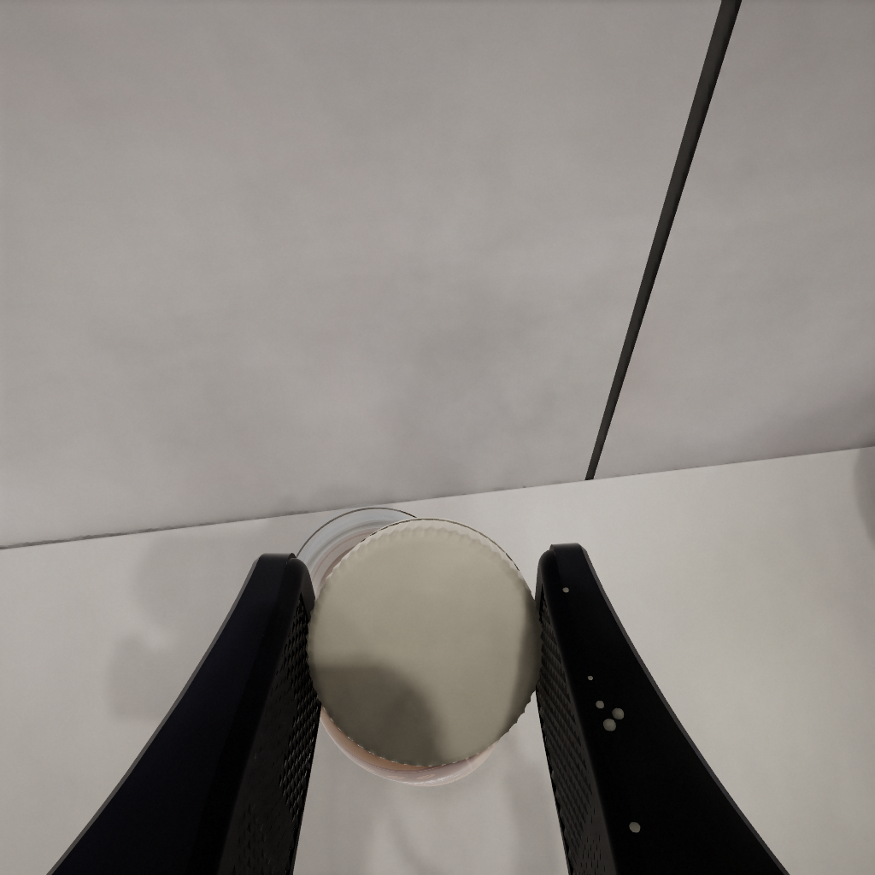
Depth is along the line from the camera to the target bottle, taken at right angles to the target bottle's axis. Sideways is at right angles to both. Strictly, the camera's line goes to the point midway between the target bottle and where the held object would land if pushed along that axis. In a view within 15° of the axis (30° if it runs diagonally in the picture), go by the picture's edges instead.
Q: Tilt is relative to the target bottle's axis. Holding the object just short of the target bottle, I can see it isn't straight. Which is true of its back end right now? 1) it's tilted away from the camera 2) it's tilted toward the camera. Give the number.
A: 2

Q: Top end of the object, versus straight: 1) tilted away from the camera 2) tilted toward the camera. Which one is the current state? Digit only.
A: 2

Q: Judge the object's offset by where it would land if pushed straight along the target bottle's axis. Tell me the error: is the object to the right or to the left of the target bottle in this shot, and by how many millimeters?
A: To the right, 6.3 millimeters

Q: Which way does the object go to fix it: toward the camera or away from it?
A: Away from the camera, 14.7 mm.
